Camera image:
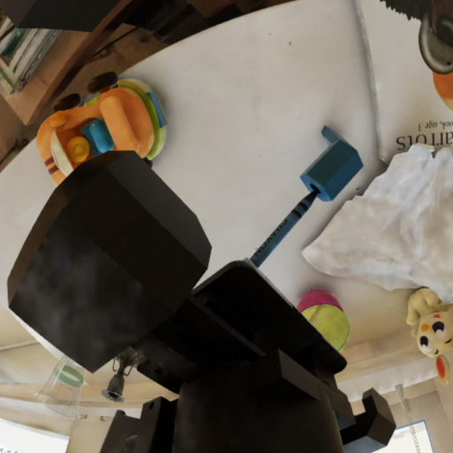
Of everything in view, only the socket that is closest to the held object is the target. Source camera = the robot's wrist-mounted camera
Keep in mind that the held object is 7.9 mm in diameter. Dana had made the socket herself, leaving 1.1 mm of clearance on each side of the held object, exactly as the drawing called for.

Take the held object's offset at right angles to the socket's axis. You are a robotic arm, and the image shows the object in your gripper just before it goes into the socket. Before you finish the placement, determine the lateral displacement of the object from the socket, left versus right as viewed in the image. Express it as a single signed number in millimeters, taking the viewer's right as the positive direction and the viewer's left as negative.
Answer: +2 mm
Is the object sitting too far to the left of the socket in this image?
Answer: No
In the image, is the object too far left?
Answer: No
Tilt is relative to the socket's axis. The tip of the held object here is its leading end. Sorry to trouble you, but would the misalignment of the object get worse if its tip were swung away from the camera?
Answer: Yes
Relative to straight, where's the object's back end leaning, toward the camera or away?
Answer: It's leaning toward the camera.
